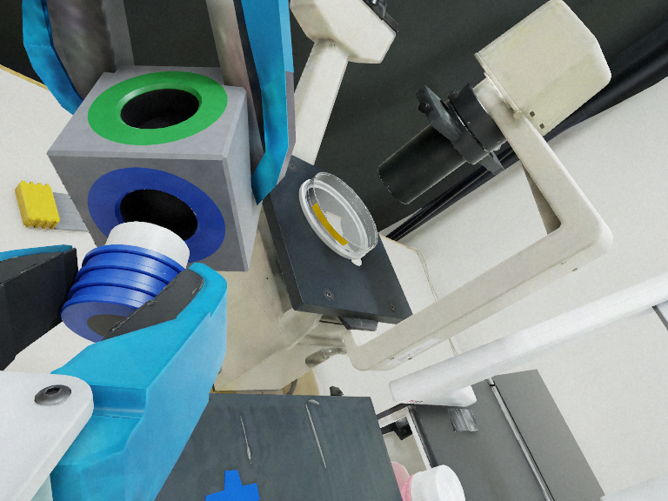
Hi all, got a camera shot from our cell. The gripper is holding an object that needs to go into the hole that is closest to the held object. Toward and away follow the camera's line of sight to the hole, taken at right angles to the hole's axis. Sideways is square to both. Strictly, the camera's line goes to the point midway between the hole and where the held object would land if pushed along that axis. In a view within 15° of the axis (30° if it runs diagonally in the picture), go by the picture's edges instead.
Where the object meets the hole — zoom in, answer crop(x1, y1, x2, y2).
crop(80, 140, 310, 370)
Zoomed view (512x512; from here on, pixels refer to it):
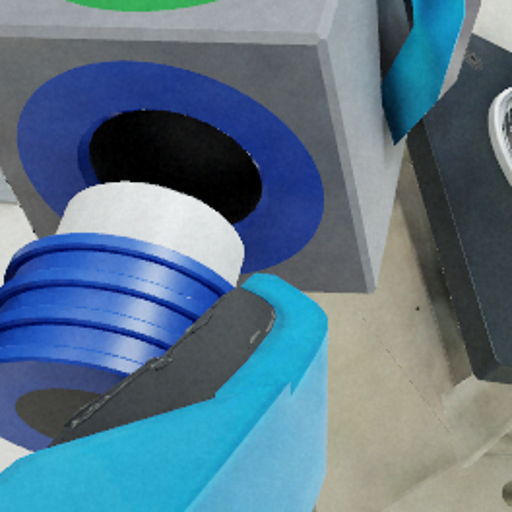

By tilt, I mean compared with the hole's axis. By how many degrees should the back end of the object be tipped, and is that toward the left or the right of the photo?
1.8°, toward the left.

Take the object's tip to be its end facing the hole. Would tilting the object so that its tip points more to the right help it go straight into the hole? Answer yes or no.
yes

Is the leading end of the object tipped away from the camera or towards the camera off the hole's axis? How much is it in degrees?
Towards, 6.3 deg

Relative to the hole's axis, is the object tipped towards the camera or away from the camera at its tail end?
Away
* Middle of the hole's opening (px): (173, 179)
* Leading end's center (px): (158, 232)
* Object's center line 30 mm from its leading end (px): (108, 374)
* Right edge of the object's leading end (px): (242, 259)
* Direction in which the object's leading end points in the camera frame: [0.06, -0.81, 0.58]
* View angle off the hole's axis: 48.9 deg
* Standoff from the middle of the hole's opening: 13.9 mm
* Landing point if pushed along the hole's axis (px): (178, 180)
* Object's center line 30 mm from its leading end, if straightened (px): (106, 364)
